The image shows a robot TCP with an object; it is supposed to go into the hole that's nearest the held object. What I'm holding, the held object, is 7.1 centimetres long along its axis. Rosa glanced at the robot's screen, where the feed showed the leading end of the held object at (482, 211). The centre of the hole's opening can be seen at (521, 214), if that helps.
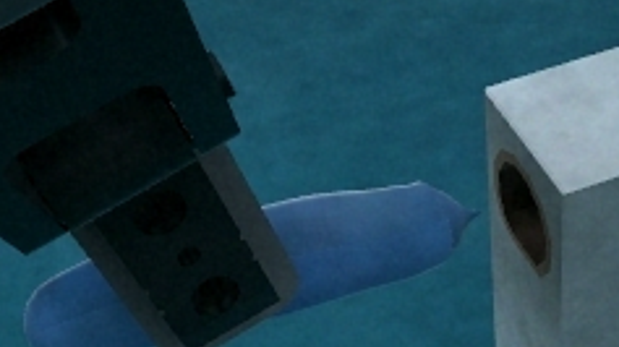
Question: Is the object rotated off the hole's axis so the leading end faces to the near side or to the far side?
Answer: Far side
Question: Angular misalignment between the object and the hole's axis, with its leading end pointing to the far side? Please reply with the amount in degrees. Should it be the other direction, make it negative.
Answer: 5
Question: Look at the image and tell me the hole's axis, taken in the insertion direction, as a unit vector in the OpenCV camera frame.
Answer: [0.94, -0.31, 0.17]
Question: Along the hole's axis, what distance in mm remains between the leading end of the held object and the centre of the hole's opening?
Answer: 7.2 mm
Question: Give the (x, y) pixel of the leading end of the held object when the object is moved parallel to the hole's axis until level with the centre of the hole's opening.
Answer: (523, 198)
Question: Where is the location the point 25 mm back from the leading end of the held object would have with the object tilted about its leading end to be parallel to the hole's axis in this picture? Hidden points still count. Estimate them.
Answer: (332, 260)
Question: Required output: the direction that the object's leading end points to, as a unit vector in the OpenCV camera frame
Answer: [0.94, -0.23, 0.25]
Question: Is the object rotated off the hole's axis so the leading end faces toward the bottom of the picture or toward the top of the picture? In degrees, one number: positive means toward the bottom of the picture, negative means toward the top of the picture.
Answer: 4
